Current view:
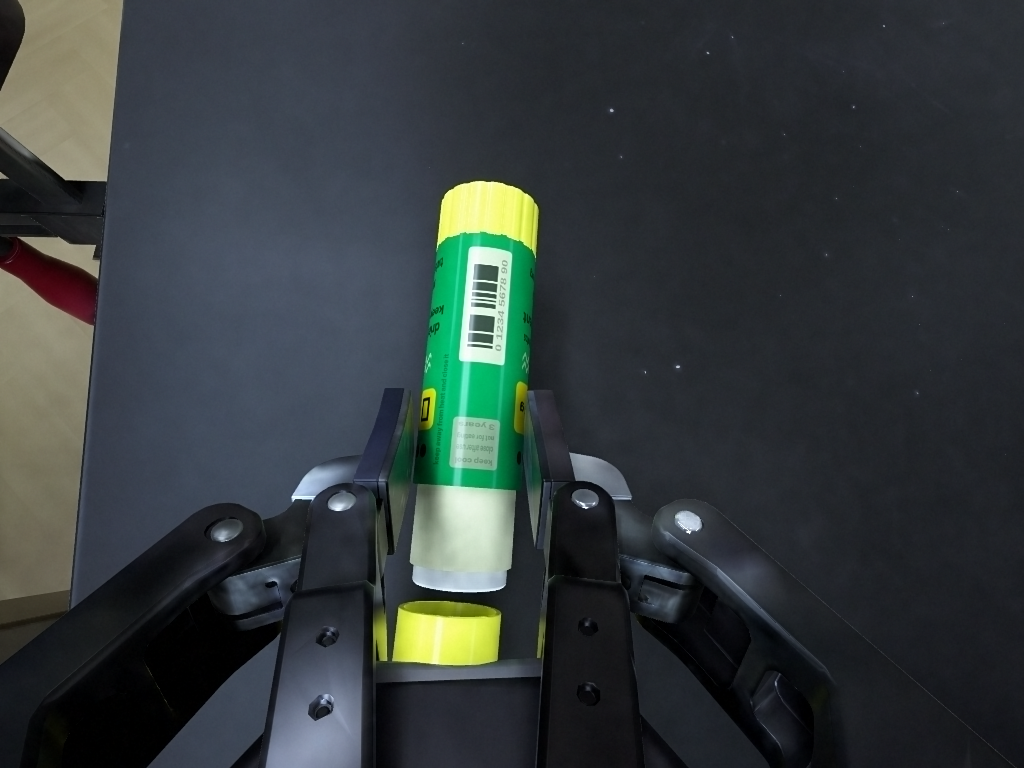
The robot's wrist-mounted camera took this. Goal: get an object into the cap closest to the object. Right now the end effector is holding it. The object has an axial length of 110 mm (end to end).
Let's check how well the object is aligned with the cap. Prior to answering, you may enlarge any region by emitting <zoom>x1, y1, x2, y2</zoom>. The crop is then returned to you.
<zoom>160, 170, 720, 730</zoom>
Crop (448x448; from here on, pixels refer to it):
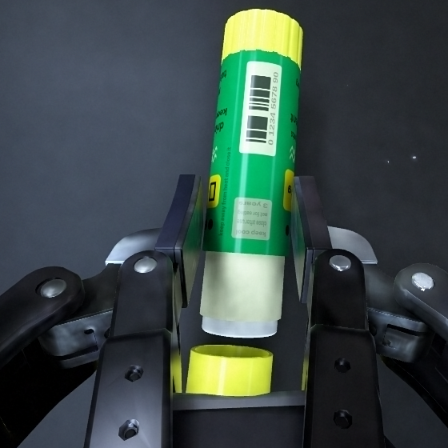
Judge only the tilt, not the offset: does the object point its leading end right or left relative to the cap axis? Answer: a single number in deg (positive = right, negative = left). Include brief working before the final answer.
Leading end at (239, 330)
50 mm back along its center line: (251, 182)
If it were straight, that would be at (253, 184)
The difference has a component of 2.0 px left
At about 2.77 px/mm, that's 2.0 / 2.77 = 0.7 mm
Its tail end leans asin(0.7 / 50) = 1° that way, so its leading end points right
=> 1
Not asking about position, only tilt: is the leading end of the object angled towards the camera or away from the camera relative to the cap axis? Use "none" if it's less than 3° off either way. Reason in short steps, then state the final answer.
If it were straight, the object would be seen about 84° from end-on
It's seen about 80° from end-on
Its tail end leans 84 - 80 = 4° towards the camera, so its leading end points away from the camera
=> away
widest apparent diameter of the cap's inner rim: 73 px
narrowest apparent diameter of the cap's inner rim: 11 px
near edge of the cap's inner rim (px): (231, 357)
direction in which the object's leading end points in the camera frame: [-0.07, 0.98, -0.21]
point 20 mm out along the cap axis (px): (237, 295)
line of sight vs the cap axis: 82°
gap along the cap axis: 9.4 mm
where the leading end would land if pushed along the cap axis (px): (236, 361)
